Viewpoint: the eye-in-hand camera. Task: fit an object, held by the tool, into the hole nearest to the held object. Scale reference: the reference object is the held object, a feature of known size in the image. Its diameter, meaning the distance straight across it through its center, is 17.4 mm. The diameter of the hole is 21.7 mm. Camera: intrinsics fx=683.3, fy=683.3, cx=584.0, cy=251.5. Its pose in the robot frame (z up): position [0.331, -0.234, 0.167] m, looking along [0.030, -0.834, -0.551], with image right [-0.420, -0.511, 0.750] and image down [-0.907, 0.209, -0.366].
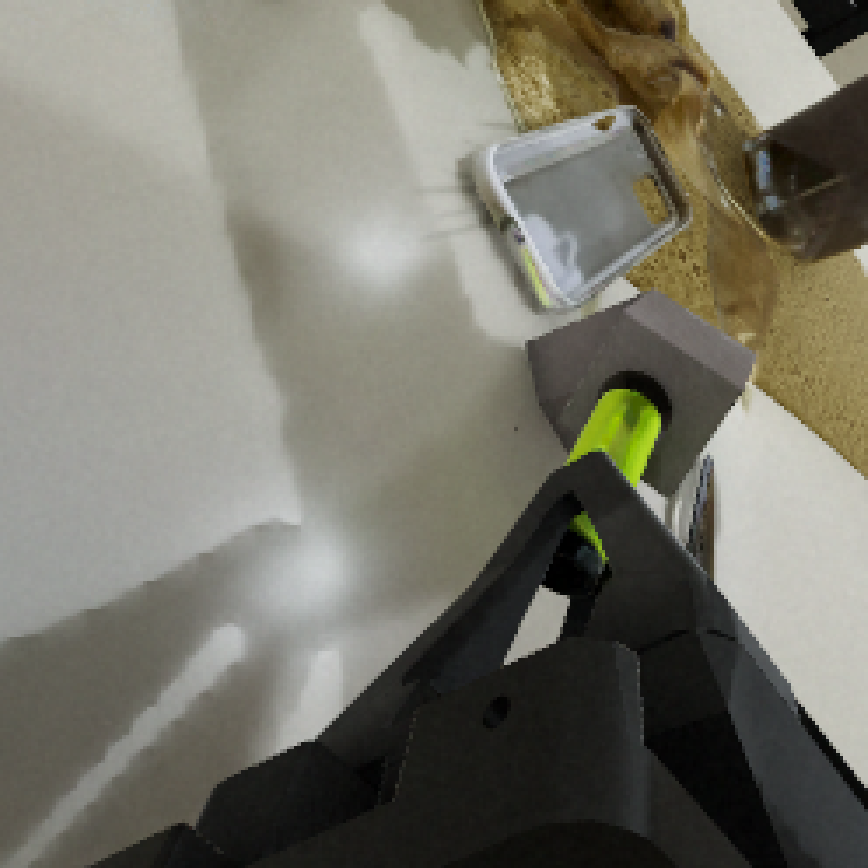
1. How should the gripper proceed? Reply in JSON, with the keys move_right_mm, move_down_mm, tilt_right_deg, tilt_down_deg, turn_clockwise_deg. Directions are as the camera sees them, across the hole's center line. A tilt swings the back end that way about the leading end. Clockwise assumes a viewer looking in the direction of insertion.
{"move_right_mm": -1.4, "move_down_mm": 2.2, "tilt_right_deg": 5, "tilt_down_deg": -25, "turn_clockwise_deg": 0}
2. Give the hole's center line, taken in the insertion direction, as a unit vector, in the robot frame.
[0.00, -0.98, -0.22]
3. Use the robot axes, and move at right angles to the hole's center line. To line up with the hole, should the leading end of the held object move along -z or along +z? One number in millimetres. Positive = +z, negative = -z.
-2.2
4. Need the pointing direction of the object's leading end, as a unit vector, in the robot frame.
[0.34, -0.94, 0.05]
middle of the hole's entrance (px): [633, 408]
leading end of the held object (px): [631, 411]
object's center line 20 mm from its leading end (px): [604, 469]
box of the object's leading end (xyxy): [601, 386, 662, 434]
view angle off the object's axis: 49 deg
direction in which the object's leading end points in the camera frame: [0.38, -0.52, 0.76]
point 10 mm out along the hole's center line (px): [623, 421]
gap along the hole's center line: 7.4 mm
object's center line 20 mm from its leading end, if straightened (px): [608, 439]
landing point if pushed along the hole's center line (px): [638, 401]
